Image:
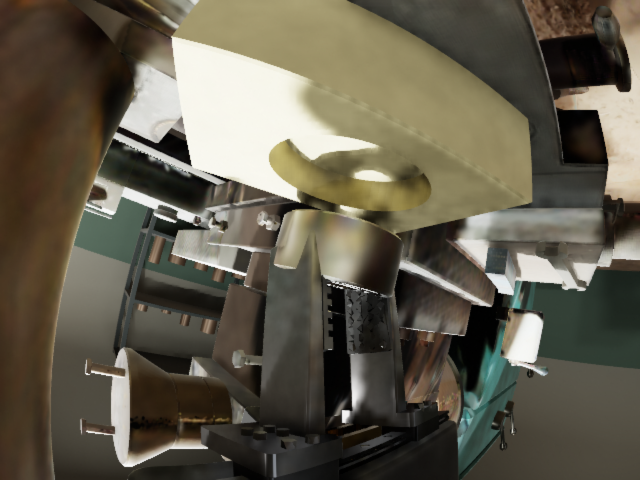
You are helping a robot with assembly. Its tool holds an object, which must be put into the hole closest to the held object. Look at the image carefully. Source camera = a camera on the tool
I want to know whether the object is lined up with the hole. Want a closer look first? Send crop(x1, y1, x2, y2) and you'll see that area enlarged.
crop(190, 0, 510, 320)
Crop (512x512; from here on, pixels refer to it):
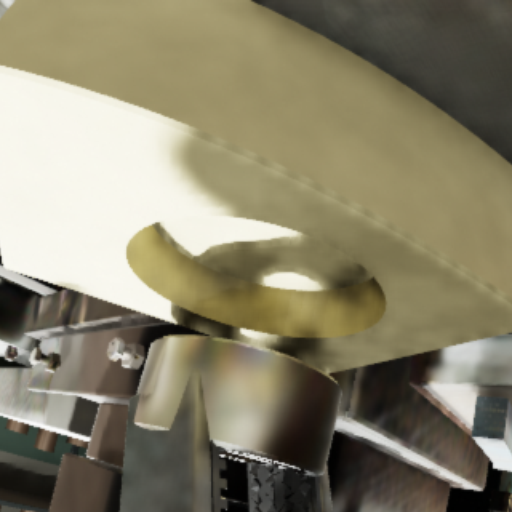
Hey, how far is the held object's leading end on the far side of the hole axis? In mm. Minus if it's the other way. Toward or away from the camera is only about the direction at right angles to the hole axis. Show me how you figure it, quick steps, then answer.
Leading end at (246, 369), hole at (253, 289)
Gap along the axis ≈ 10.1 mm
Pushed straight in, it lands at (254, 332)
Its miss has a component of 41.7 px to the far side
Scale that way ≈ 1.47 px/mm
Offset = 41.7 / 1.47 = 28.4 mm
So: +28.4
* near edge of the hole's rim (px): (266, 222)
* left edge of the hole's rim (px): (127, 262)
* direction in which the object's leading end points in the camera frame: [0.25, -0.95, 0.18]
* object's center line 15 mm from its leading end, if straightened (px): (232, 426)
